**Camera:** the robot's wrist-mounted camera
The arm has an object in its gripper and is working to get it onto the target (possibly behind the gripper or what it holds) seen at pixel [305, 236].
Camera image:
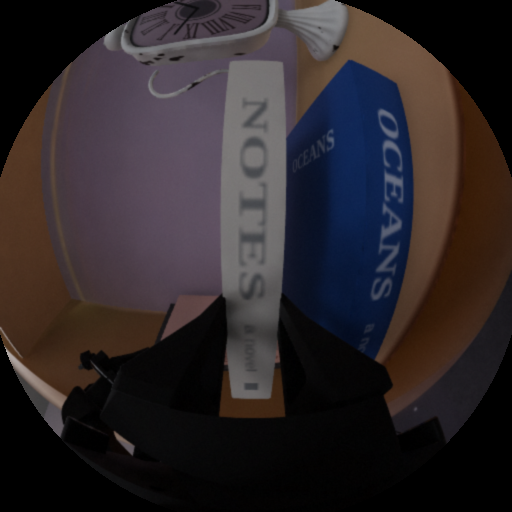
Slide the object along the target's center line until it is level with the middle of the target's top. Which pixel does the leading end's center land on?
[300, 237]
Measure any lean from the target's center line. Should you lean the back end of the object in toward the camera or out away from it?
toward
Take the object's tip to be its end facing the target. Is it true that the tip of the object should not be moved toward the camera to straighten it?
Yes
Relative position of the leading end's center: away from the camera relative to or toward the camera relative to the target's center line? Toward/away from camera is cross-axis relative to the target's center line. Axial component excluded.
away
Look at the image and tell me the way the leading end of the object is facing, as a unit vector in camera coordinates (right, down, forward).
[1.00, 0.02, 0.01]
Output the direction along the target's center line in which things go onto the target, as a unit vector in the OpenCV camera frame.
[0.99, 0.00, 0.11]
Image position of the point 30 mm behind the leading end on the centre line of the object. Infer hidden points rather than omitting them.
[237, 235]
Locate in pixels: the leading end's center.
[270, 236]
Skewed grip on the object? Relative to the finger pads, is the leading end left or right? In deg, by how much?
right, 89°
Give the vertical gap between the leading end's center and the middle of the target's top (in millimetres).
29.8 mm
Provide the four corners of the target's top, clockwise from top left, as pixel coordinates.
[349, 58], [315, 405], [277, 312], [285, 138]
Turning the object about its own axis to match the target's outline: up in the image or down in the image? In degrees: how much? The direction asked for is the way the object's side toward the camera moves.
0°
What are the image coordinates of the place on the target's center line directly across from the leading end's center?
[273, 235]
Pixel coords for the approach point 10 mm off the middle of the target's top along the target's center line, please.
[295, 236]
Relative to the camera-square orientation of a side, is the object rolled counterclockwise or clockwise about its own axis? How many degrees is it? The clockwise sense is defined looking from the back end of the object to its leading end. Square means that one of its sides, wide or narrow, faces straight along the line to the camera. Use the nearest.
clockwise, 7°
